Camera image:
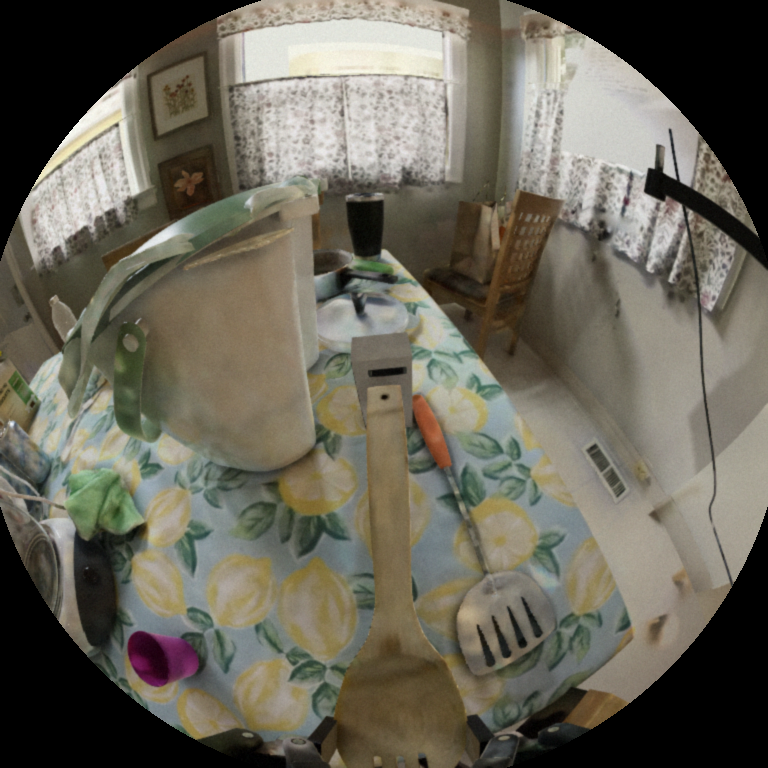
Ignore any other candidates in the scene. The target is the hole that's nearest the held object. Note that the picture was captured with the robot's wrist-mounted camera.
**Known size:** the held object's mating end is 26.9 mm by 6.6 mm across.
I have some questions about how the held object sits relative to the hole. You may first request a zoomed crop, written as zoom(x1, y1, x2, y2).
zoom(300, 340, 460, 500)
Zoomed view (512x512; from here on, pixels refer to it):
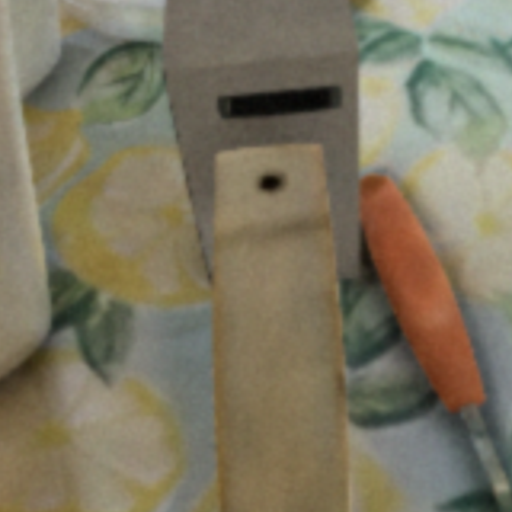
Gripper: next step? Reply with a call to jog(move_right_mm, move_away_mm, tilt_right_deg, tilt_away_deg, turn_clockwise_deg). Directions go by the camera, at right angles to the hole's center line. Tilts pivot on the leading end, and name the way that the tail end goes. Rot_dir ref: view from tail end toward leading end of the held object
jog(4.3, 2.6, 1, 2, 1)
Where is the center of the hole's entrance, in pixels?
(280, 103)
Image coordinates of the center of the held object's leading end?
(267, 153)
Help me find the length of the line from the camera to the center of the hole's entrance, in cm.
23.7 cm
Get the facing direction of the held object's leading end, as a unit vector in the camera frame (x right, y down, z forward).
[-0.04, -0.70, 0.72]
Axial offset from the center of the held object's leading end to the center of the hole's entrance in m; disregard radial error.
0.0201 m
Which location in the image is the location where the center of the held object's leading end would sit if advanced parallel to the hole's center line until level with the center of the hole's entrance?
(263, 97)
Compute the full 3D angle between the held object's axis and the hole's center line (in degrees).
2
